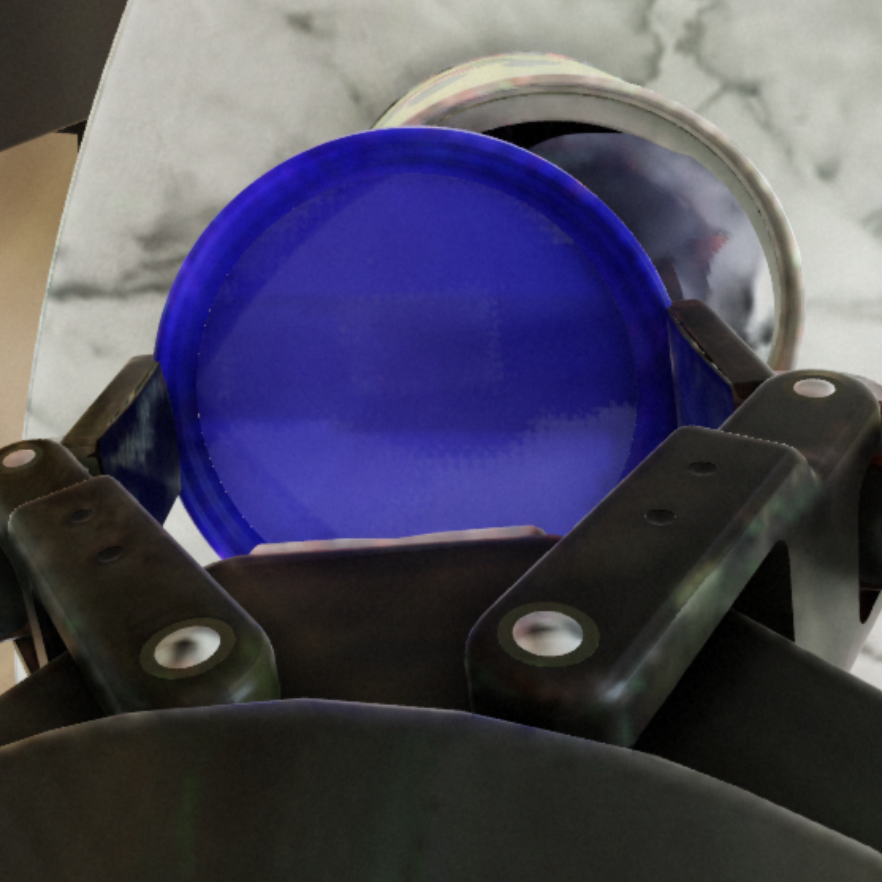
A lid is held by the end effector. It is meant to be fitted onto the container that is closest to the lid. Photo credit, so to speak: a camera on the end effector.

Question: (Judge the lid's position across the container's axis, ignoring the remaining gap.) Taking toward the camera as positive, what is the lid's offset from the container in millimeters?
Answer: -6 mm
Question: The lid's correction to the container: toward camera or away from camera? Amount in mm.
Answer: Toward camera, 6 mm.
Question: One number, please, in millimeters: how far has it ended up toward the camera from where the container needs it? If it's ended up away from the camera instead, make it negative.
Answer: -6 mm
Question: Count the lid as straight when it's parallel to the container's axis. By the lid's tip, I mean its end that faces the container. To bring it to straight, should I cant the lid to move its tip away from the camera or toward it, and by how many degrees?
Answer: Tip toward the camera, 7.1°
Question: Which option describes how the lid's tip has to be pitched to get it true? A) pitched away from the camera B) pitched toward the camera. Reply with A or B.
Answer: B
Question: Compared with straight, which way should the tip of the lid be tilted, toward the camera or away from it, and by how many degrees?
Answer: Toward the camera, 7.1°
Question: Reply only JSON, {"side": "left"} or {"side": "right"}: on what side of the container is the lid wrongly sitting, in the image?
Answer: {"side": "left"}
